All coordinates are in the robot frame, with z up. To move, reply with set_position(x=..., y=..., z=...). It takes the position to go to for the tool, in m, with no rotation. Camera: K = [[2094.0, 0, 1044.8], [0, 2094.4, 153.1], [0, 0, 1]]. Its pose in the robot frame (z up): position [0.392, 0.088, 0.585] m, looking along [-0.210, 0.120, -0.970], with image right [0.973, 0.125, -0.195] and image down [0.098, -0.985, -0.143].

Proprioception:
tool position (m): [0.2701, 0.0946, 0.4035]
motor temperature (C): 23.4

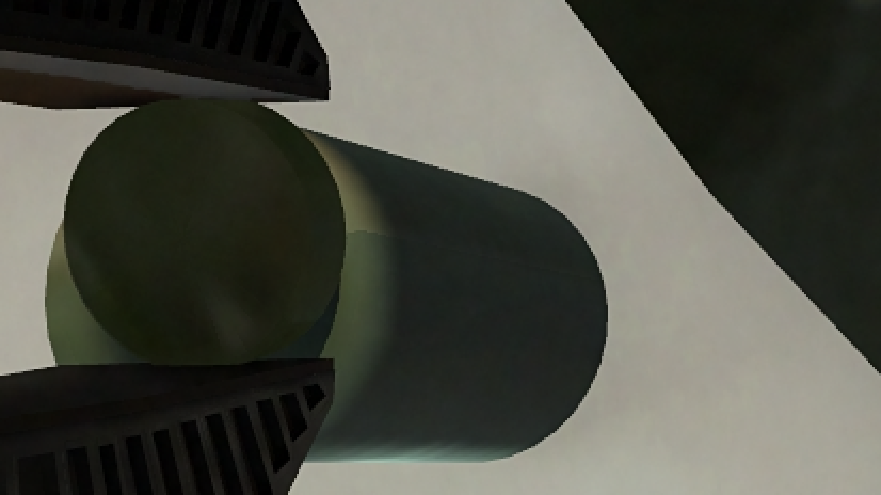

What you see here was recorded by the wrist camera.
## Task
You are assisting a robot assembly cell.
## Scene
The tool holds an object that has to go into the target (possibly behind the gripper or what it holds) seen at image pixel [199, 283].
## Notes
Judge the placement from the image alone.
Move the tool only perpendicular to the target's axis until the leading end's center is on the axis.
set_position(x=0.2554, y=0.0892, z=0.4035)
